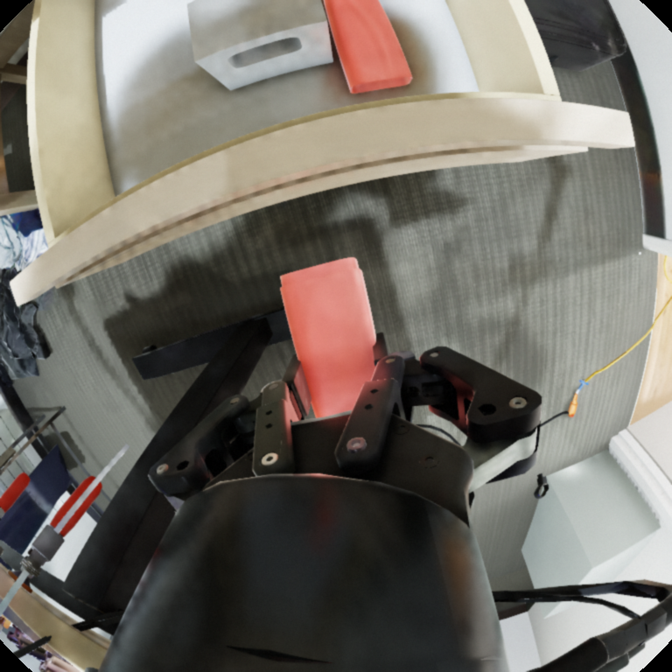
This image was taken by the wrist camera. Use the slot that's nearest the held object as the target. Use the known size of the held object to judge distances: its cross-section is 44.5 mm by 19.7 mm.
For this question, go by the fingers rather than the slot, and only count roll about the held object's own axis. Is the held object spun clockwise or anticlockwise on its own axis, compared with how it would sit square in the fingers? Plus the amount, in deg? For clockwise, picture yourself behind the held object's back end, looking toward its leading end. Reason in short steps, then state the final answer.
Across its leading end, its midline runs from [283, 277] to [355, 257]
Square in the fingers, that would run from [281, 277] to [356, 258]
So it's rolled about 6° anticlockwise
=> anticlockwise, 6°

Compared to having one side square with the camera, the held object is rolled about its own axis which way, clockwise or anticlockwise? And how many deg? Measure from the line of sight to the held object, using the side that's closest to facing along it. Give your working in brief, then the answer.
Across its leading end, its midline runs from [283, 277] to [355, 257]
Square to the camera, that would run from [280, 276] to [355, 259]
So it's rolled about 15° anticlockwise
=> anticlockwise, 15°

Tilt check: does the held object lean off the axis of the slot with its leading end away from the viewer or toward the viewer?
away

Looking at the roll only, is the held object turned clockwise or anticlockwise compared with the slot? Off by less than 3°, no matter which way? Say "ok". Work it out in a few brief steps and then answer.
Across its leading end, its midline runs from [283, 277] to [355, 257]
Matched to the slot, that would run from [281, 277] to [356, 258]
So it's rolled about 7° anticlockwise
=> anticlockwise

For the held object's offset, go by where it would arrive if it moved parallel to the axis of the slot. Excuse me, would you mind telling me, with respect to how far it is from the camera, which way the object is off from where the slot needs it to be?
Too near the camera
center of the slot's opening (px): [264, 52]
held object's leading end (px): [318, 267]
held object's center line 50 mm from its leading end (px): [338, 357]
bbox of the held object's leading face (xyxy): [280, 256, 356, 277]
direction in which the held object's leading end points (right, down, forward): [-0.22, -0.97, -0.08]
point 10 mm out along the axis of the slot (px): [267, 64]
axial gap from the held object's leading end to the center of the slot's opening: 143.9 mm
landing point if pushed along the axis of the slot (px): [264, 32]
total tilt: 18°
